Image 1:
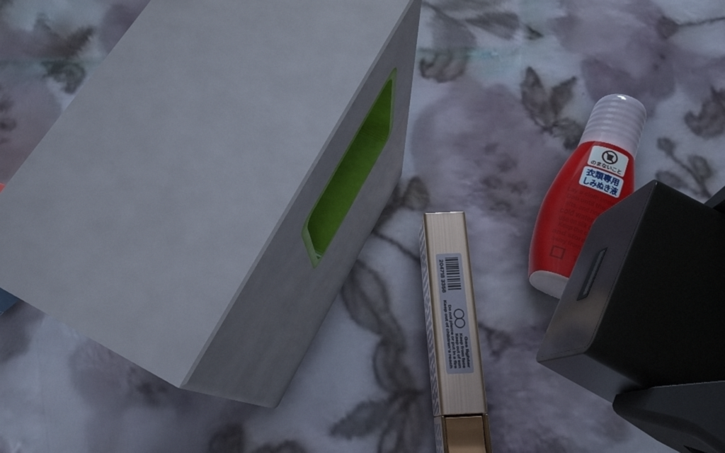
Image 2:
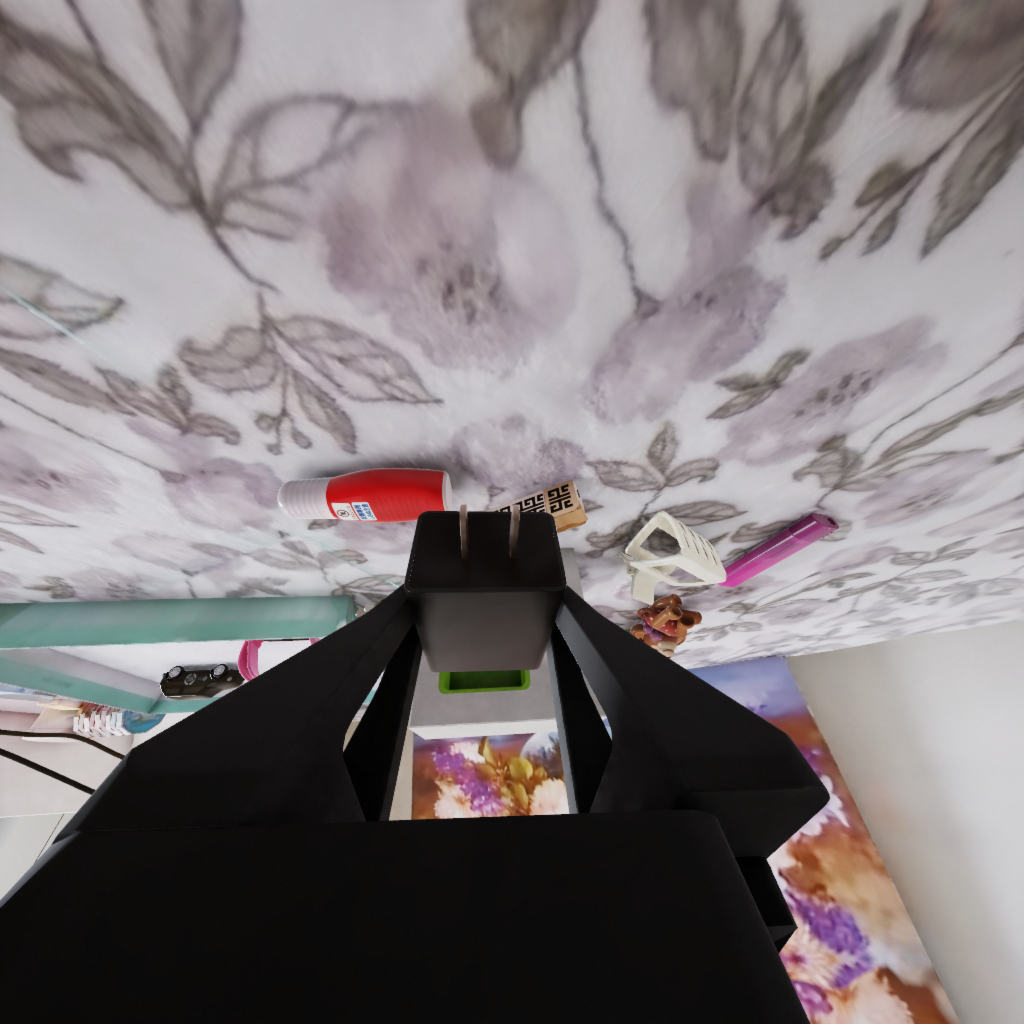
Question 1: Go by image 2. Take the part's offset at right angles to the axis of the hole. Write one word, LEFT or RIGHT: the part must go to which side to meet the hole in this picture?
LEFT
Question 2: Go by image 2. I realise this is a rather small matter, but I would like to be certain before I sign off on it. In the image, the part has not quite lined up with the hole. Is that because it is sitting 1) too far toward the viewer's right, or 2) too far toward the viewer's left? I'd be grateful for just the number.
1
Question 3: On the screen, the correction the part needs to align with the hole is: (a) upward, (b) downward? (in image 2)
(a) upward
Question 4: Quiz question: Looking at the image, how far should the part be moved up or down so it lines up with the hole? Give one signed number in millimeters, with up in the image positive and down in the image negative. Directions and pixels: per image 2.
+7.8 mm
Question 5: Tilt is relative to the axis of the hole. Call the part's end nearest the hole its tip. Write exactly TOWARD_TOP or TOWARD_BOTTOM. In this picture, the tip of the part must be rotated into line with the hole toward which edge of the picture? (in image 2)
TOWARD_TOP
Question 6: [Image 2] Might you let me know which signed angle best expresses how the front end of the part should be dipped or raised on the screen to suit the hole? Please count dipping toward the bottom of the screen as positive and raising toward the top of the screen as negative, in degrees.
-6°
